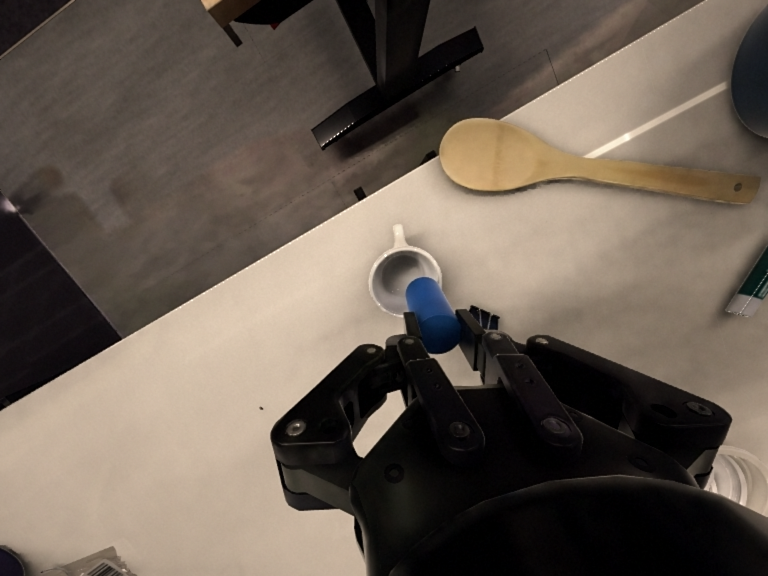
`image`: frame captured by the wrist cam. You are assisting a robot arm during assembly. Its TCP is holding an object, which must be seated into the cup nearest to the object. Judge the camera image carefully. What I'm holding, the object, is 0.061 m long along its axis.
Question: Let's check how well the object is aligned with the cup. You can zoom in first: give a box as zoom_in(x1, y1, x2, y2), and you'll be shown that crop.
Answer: zoom_in(360, 210, 510, 360)
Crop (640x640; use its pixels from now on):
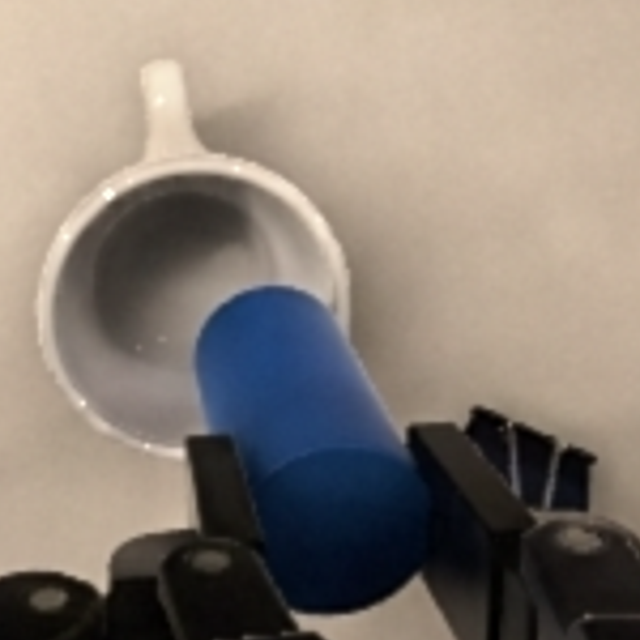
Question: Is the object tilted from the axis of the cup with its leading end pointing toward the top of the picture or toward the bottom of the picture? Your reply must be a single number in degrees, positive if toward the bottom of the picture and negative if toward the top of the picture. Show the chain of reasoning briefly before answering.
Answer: Leading end at [269, 355]
50 mm back along its center line: [320, 494]
If it were straight, that would be at [318, 437]
The difference has a component of 58.3 px toward the bottom of the picture
At about 6.32 px/mm, that's 58.3 / 6.32 = 9.2 mm
Its tail end leans asin(9.2 / 50) = 11° that way, so its leading end points toward the top of the picture
Final answer: -11
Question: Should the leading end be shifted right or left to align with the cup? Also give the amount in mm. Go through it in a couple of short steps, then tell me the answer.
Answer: Leading end at [269, 355], cup at [196, 317]
Gap along the axis ≈ 8.0 mm
Pushed straight in, it lands at [263, 345]
Its miss has a component of 67.9 px right
Scale that way ≈ 5.03 px/mm
Offset = 67.9 / 5.03 = 13.5 mm
Final answer: Left, 13.5 mm
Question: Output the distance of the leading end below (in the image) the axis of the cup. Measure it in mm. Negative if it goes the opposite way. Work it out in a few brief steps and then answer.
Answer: Leading end at [269, 355], cup at [196, 317]
Gap along the axis ≈ 8.0 mm
Pushed straight in, it lands at [263, 345]
Its miss has a component of 28.6 px toward the bottom of the picture
Scale that way ≈ 4.9 px/mm
Offset = 28.6 / 4.9 = 5.8 mm
Final answer: +5.8
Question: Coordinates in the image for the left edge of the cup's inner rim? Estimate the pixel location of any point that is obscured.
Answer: [53, 317]
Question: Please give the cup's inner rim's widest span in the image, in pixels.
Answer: 285 px
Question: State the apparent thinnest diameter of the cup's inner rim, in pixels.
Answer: 273 px
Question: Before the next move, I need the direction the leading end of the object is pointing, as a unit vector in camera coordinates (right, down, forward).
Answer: [-0.02, -0.40, 0.92]
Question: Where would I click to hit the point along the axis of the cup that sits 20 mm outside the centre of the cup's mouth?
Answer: [205, 340]
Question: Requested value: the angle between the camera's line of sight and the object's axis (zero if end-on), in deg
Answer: 26°
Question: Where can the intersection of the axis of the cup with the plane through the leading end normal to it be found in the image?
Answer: [199, 325]
